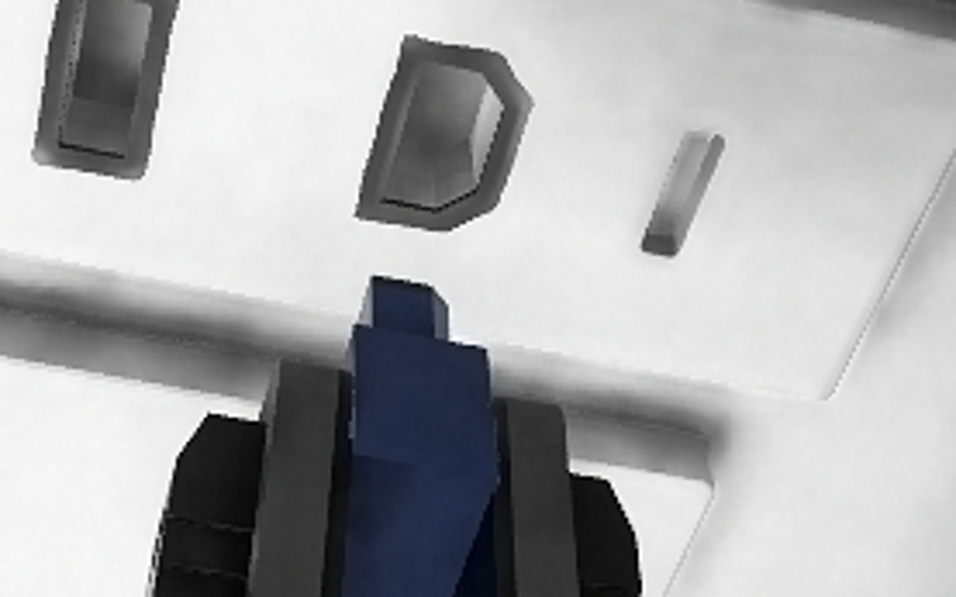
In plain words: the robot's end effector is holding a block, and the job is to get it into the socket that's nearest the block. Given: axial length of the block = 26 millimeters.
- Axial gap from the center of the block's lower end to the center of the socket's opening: 26.4 mm
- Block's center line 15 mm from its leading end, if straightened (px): (395, 455)
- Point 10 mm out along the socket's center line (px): (449, 195)

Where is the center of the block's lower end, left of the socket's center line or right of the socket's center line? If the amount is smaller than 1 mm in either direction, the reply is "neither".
Left

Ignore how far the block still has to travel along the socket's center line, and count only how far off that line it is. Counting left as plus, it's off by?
6.6 mm
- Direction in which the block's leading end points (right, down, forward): [0.01, -0.55, 0.84]
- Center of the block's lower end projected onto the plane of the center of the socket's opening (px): (387, 193)
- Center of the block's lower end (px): (391, 346)

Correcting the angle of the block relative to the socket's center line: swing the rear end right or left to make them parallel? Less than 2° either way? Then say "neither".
neither

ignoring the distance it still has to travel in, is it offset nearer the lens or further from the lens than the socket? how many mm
further from the lens, 6.0 mm

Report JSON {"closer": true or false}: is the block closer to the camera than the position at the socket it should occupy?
{"closer": false}
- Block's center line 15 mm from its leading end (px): (393, 458)

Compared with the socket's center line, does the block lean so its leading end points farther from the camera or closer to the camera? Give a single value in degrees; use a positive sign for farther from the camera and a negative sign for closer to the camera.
-1
